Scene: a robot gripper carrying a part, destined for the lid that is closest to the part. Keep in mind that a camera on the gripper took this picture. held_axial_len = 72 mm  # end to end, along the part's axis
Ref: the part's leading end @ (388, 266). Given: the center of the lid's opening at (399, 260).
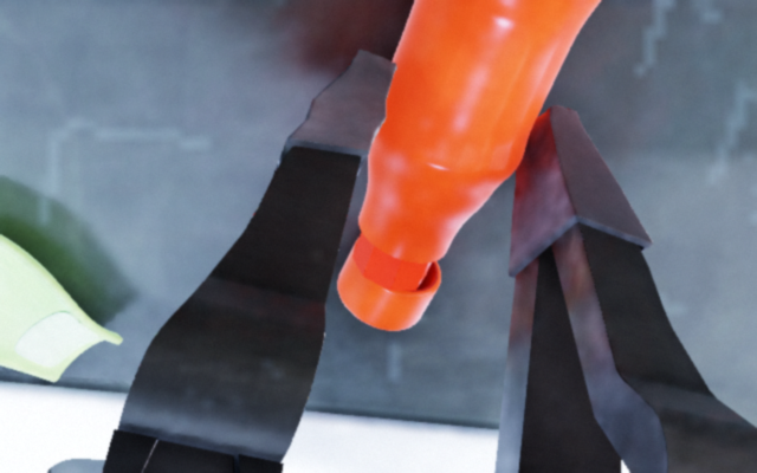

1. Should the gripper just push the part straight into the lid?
No. Tilt the part's back end 4.2° to the right, pivoting on its leading end. Shift the part 1.3 mm to the right and 7.5 mm away from the viewer. Then slide it straight in.

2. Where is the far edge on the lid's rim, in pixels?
(410, 240)

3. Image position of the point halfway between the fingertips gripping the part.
(457, 95)

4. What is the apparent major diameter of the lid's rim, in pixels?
81 px

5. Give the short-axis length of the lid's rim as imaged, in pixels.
48 px

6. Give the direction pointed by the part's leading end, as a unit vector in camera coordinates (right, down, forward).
[-0.31, 0.77, 0.55]

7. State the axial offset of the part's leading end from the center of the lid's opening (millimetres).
3.0 mm

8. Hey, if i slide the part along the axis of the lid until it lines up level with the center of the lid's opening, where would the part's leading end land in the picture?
(383, 276)
